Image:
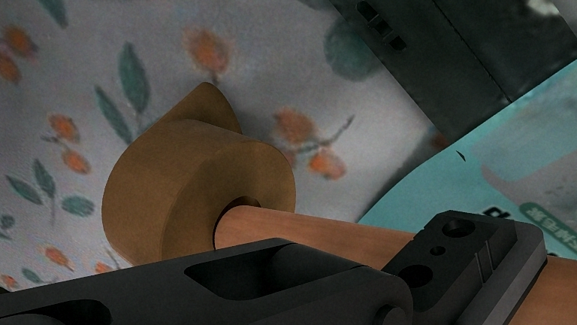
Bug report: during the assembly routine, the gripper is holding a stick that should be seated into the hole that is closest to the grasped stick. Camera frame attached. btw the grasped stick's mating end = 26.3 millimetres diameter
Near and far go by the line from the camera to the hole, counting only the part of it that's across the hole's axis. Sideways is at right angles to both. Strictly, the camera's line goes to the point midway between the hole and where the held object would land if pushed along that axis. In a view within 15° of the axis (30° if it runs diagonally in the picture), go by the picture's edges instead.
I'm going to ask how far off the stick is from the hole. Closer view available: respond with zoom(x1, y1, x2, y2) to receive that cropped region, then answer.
zoom(160, 160, 290, 290)
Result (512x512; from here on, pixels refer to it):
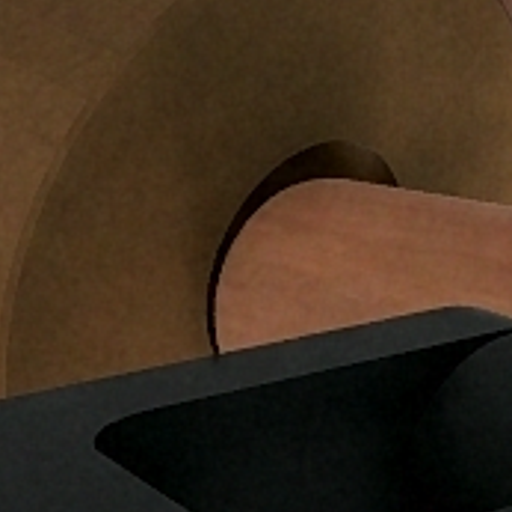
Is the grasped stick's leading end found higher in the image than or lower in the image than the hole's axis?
lower
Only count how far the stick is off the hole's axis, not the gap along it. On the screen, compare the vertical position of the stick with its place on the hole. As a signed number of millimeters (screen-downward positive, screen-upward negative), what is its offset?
+2.9 mm
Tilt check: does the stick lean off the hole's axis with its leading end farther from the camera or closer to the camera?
farther
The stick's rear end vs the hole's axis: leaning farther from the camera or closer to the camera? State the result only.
closer
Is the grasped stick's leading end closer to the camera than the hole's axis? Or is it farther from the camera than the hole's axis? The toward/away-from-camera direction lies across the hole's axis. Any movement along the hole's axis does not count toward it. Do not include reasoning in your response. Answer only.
closer
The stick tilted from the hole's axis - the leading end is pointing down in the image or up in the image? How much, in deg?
8° down
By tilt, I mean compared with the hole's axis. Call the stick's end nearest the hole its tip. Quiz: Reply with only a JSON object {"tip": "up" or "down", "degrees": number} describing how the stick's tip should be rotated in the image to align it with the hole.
{"tip": "up", "degrees": 8}
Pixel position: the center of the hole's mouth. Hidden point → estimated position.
(310, 266)
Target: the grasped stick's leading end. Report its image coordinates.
(307, 295)
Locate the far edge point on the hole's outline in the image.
(380, 305)
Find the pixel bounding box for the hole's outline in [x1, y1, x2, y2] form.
[206, 140, 402, 390]
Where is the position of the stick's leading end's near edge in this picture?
(219, 253)
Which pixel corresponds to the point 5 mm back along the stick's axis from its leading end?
(334, 302)
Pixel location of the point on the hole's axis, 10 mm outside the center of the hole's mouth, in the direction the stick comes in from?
(373, 299)
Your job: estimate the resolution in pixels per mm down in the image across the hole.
9.2
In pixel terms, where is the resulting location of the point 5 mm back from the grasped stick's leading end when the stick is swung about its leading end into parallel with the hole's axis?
(339, 312)
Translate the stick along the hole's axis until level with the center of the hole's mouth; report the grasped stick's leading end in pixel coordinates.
(289, 285)
